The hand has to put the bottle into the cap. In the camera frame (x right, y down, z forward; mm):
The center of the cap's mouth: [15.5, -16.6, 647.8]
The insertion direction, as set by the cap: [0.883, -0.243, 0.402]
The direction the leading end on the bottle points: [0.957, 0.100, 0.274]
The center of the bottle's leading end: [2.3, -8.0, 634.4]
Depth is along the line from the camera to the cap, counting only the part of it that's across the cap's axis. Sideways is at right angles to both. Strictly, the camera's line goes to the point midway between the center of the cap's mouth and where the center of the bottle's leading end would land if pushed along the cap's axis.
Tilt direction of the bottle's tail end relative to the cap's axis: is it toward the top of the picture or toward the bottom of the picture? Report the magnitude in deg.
20 degrees up

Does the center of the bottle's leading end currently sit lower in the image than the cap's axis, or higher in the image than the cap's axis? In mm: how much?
4.6 mm lower

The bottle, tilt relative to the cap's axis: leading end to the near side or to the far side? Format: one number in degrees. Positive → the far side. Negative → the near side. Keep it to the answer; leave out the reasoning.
-7

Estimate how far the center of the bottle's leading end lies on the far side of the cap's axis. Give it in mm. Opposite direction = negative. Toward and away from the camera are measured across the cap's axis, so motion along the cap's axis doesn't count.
-6.3
